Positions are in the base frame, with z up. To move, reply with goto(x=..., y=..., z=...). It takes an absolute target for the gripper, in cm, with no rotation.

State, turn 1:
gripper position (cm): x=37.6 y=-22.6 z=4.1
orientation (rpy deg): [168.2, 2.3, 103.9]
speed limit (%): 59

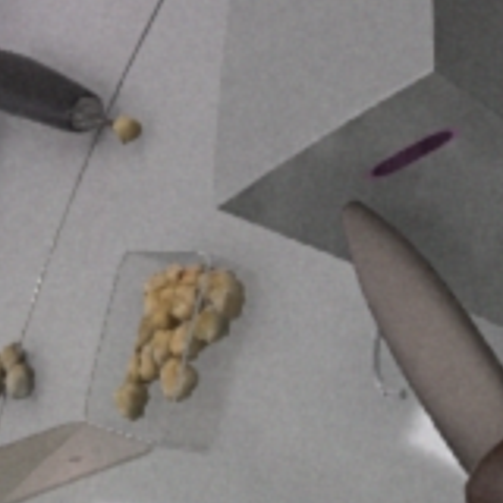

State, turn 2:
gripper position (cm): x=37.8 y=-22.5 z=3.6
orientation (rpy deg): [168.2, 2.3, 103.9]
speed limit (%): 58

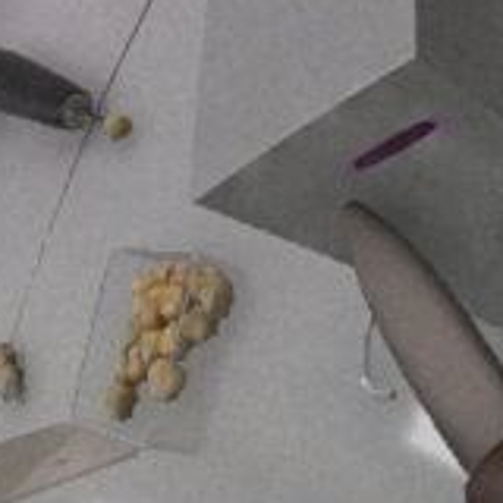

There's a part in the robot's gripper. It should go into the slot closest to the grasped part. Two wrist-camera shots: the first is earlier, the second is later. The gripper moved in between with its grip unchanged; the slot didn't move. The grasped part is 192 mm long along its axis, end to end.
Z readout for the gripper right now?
3.6 cm
